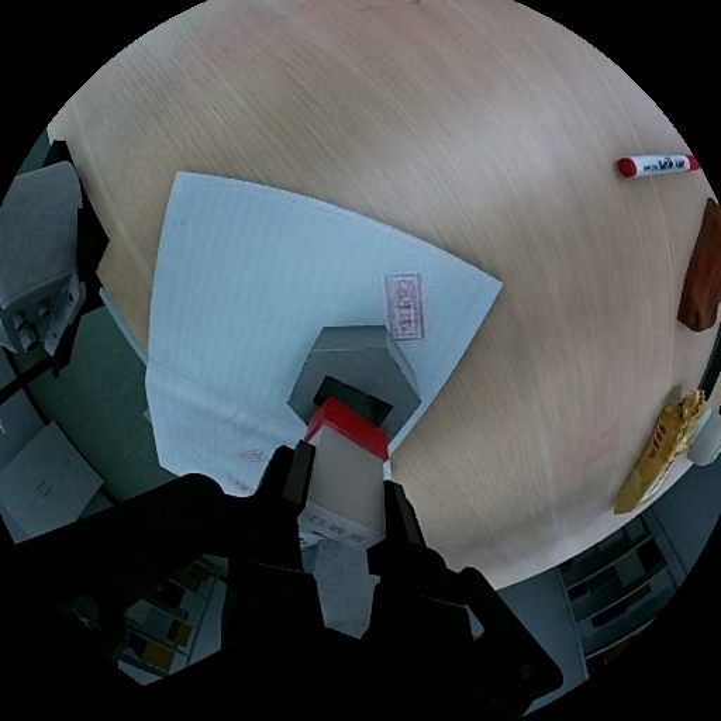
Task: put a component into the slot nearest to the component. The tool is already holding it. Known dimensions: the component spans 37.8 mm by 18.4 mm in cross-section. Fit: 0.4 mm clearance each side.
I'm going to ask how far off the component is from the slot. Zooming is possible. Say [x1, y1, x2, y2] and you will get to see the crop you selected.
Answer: [220, 340, 450, 570]
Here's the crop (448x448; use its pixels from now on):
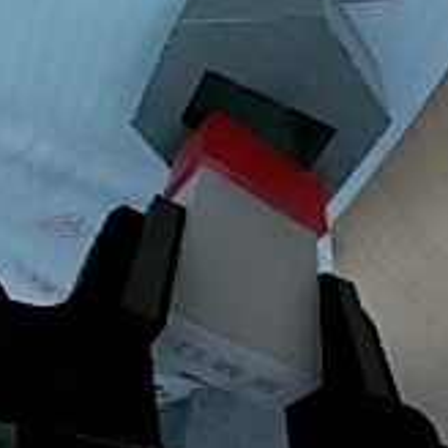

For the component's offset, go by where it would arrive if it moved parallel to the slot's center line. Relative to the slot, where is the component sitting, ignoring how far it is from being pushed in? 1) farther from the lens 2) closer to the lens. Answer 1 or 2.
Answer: 1

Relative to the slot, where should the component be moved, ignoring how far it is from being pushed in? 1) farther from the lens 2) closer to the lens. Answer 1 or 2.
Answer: 2

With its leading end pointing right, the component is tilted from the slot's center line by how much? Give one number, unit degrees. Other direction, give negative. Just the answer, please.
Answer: -1

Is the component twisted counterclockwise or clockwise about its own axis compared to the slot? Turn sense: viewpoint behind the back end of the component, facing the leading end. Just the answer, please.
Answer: clockwise

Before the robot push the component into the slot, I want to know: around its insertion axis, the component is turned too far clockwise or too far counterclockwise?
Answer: Too far clockwise

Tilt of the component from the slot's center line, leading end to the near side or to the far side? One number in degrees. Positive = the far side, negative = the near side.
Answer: 5

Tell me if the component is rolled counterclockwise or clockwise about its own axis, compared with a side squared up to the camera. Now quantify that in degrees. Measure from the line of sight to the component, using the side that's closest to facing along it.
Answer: clockwise, 32 degrees

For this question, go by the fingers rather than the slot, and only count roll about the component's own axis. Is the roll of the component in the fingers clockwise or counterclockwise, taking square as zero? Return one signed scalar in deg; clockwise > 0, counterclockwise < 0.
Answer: 7

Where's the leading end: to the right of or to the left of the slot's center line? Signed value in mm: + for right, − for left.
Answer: -0.1

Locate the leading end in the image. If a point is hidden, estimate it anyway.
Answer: [251, 169]

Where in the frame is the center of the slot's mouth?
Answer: [257, 126]

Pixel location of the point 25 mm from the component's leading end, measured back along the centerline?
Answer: [244, 229]

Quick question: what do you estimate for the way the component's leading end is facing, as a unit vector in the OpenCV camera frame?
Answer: [0.03, -0.36, 0.93]

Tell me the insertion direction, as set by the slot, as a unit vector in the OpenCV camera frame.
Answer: [0.06, -0.44, 0.90]

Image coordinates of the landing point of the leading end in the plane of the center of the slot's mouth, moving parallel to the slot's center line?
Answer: [252, 161]

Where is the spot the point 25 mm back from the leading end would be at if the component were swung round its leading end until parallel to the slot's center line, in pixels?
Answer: [241, 235]
